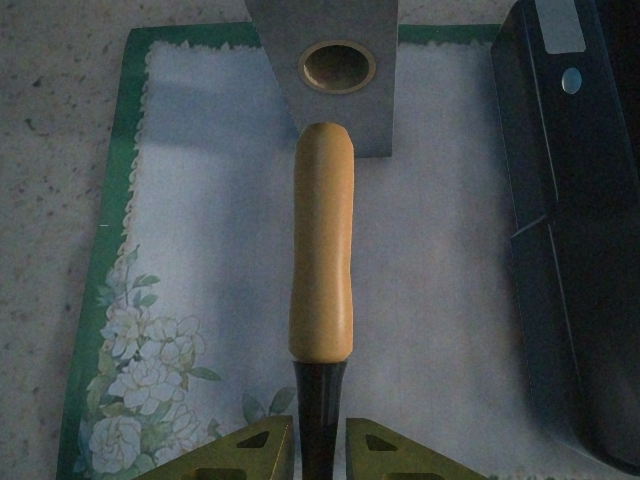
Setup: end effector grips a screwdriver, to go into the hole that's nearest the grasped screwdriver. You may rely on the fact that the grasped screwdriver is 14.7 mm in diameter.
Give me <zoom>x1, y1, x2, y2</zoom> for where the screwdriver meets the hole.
<zoom>220, 30, 590, 400</zoom>
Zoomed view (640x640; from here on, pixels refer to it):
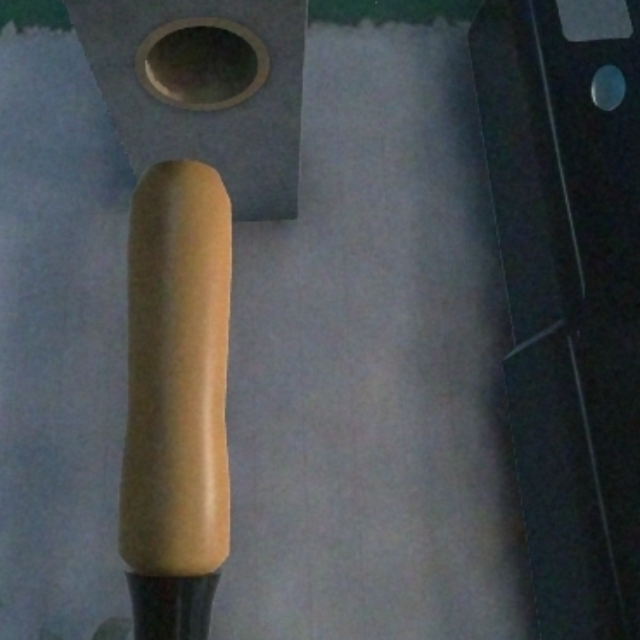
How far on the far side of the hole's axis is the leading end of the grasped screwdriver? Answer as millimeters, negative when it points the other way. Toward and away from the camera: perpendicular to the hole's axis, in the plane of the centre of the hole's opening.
+6.3
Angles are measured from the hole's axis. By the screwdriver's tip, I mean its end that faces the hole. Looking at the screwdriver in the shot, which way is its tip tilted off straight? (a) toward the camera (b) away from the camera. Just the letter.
a
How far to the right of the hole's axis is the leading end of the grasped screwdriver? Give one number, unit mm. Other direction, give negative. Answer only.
-2.6
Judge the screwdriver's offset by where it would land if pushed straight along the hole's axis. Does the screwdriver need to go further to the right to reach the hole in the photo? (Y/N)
Y
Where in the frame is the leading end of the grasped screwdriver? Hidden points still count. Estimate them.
(180, 171)
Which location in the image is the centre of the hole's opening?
(201, 68)
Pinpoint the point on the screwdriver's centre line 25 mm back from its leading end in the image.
(177, 342)
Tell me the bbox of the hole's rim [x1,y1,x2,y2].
[145, 25, 258, 104]
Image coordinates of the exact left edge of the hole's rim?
(145, 67)
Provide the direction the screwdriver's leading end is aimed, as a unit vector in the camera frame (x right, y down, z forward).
[0.02, -0.99, 0.16]
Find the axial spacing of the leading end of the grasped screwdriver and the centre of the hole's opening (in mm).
12.3
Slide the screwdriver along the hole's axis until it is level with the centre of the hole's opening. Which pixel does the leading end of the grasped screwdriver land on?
(182, 97)
